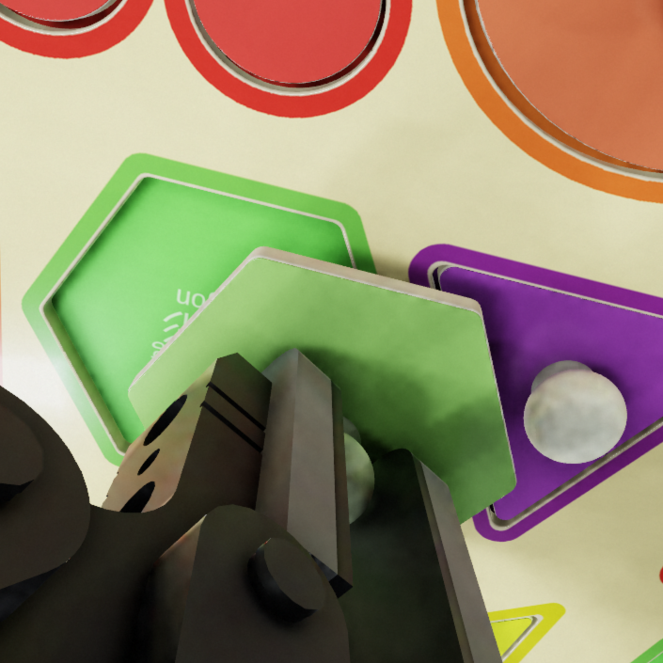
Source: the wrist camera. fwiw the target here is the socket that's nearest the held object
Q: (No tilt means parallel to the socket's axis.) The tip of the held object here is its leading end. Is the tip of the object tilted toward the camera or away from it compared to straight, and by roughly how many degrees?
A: Toward the camera, 3°

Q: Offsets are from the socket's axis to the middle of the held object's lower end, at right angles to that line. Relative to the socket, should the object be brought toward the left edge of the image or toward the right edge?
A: It should be brought toward the left edge.

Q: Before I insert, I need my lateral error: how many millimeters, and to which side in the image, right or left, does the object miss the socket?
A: 17.0 mm, right
